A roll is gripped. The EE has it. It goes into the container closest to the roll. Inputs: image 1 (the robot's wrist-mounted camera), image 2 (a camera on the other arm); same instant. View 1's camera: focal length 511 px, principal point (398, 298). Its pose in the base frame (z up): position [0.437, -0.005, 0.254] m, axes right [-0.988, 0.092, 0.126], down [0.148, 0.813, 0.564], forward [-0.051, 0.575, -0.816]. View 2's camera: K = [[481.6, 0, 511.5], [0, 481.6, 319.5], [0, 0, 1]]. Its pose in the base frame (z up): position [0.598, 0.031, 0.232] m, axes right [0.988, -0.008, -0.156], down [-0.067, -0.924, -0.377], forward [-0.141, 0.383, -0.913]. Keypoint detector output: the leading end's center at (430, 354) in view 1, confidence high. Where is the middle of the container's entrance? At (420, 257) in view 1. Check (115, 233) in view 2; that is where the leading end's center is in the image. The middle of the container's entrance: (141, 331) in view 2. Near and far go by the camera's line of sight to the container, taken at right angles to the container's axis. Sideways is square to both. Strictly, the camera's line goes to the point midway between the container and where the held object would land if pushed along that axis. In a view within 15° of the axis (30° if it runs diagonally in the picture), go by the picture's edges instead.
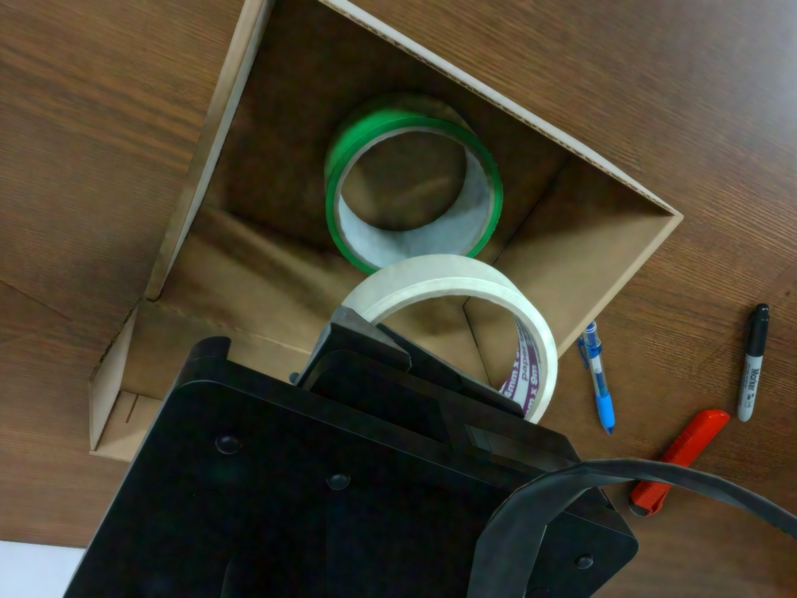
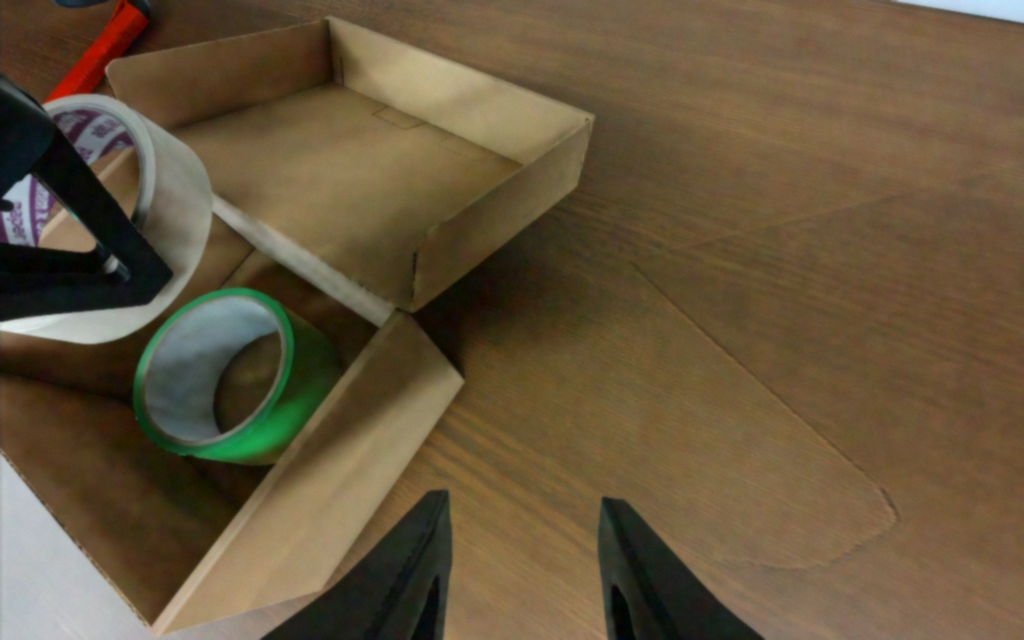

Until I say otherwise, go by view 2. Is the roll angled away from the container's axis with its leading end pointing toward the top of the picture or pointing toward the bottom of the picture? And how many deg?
Up, 10 degrees
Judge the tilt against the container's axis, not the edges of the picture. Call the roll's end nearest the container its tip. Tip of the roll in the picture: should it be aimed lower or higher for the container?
lower
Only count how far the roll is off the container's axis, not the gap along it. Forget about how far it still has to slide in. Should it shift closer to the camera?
Yes
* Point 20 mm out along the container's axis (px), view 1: (428, 283)
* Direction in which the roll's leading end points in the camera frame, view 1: [-0.15, -0.42, 0.90]
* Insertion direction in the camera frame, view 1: [-0.13, -0.56, 0.82]
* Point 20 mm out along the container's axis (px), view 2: (96, 313)
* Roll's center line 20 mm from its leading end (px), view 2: (60, 211)
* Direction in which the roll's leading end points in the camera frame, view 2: [0.20, 0.22, 0.96]
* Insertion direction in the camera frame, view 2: [0.16, 0.38, 0.91]
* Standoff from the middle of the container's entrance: 25.1 mm
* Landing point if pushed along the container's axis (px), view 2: (166, 263)
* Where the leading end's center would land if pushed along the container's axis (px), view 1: (420, 319)
